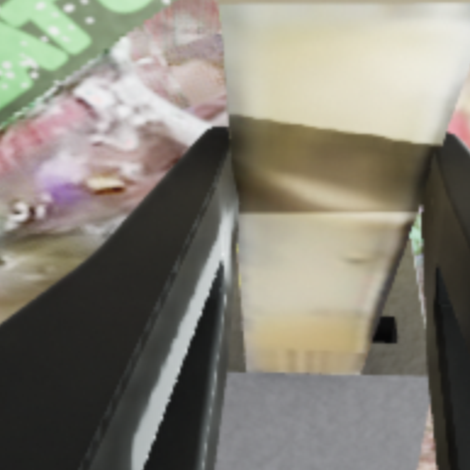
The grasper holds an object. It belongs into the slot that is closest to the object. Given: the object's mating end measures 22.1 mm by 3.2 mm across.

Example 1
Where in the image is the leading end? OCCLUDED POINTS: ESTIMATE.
(303, 366)
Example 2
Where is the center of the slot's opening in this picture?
(333, 328)
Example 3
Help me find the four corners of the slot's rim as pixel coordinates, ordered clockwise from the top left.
(270, 313), (395, 316), (398, 343), (270, 340)
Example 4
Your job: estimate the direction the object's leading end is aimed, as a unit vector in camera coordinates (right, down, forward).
[-0.01, 0.56, 0.83]
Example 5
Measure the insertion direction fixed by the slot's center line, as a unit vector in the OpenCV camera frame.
[-0.04, 0.85, 0.52]
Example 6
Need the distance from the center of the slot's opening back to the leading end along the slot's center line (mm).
1.7
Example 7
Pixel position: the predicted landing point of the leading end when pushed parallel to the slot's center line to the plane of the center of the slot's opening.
(302, 371)
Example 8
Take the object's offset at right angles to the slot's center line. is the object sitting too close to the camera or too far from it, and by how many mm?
too close to the camera, 11.1 mm
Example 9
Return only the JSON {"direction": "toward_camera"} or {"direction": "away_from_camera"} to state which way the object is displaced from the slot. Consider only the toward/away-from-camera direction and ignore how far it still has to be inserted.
{"direction": "toward_camera"}
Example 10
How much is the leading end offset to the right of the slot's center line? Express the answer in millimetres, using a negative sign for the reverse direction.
-5.2
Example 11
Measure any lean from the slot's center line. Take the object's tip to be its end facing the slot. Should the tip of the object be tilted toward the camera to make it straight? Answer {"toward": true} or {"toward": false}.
{"toward": true}
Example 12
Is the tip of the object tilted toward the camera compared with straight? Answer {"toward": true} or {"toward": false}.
{"toward": false}
